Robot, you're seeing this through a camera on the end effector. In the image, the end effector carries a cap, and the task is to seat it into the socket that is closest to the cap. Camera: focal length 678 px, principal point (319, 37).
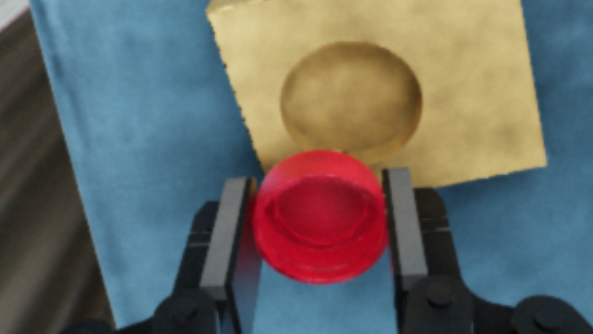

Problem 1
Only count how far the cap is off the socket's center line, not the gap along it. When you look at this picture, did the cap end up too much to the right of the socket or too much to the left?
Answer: left
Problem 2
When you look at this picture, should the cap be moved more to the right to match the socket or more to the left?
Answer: right
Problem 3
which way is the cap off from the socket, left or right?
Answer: left
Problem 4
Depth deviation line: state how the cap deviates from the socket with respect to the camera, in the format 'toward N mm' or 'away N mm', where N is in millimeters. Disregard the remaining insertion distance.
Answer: away 23.2 mm
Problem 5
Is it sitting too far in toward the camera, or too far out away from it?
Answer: Too far out away from it
